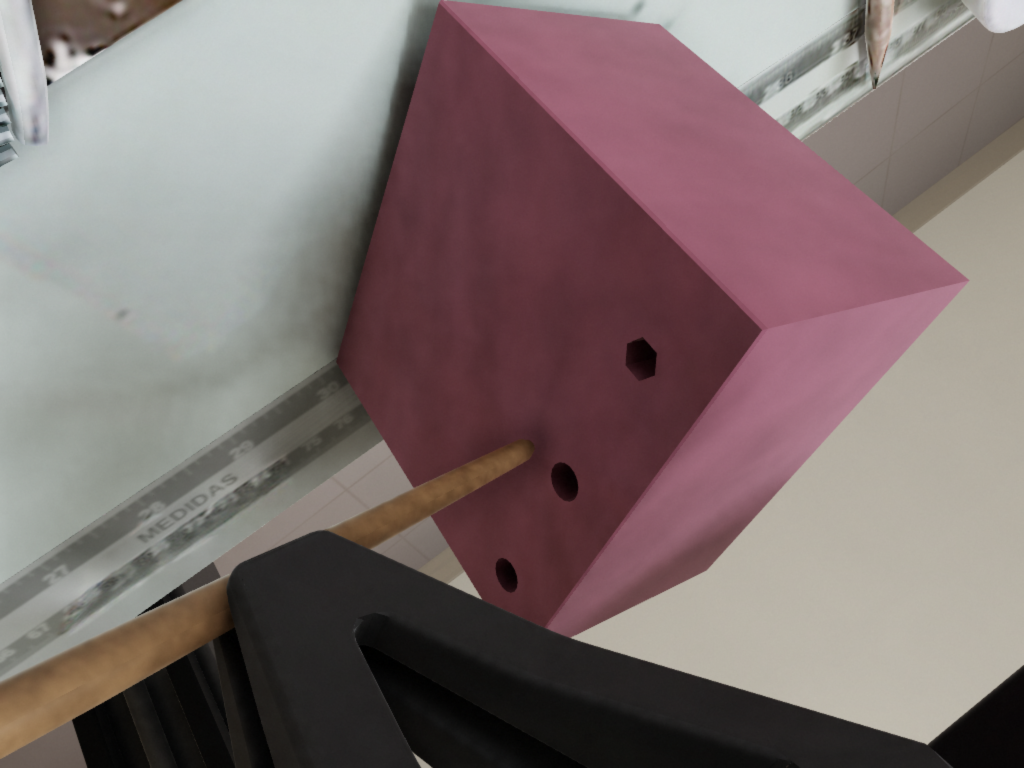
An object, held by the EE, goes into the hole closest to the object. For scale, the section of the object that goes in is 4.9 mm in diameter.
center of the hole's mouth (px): [564, 481]
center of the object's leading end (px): [528, 446]
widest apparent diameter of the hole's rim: 41 px
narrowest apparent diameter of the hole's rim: 25 px
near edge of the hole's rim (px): [576, 478]
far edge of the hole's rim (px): [552, 485]
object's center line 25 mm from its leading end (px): [438, 493]
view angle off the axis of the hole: 52°
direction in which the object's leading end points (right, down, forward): [0.56, -0.22, 0.80]
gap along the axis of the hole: 1.7 mm
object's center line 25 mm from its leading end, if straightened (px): [406, 483]
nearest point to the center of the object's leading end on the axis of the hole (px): [556, 484]
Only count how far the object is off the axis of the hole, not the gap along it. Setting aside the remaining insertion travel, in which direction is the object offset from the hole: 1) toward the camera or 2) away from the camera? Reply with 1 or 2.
2
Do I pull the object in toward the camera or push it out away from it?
Pull it in toward the camera, 4.5 mm.
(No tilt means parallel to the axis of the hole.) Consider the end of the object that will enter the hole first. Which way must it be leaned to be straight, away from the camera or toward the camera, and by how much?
Toward the camera, 16°
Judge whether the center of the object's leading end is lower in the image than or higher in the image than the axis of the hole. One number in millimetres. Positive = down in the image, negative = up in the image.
-7.6
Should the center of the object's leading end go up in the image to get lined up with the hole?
no
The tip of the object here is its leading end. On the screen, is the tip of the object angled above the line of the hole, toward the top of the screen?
Yes
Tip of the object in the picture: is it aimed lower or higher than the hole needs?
higher
